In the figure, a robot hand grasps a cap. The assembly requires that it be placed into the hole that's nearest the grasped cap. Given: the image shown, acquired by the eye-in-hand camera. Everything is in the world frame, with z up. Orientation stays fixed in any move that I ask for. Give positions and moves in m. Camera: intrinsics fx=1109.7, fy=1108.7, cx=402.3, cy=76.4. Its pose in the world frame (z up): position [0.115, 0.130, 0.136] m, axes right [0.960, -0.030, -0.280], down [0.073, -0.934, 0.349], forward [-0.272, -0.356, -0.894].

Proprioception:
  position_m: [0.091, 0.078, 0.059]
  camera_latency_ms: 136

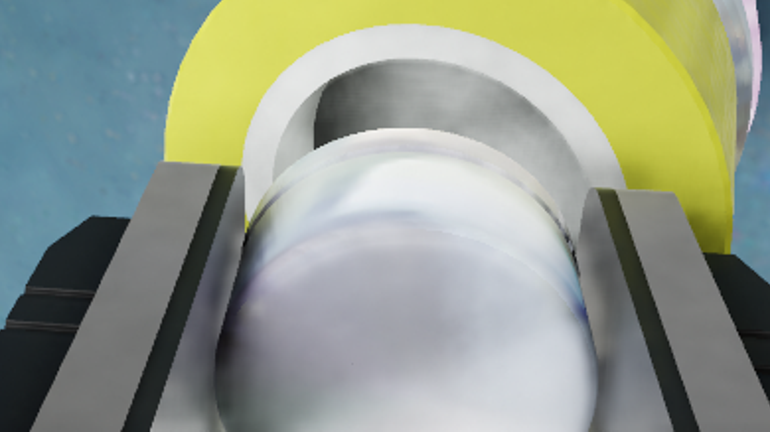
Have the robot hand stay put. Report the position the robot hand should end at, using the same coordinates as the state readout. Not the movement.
[0.091, 0.078, 0.059]
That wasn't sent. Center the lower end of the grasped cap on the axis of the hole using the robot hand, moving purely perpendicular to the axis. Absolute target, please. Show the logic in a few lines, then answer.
Now at [0.091, 0.078, 0.059]
Move by [0.000, 0.003, 0.000]
x: 0.091 + 0.000 = 0.091
y: 0.078 + 0.003 = 0.081
z: 0.059 + 0.000 = 0.059
=> [0.091, 0.081, 0.059]
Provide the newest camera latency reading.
136 ms
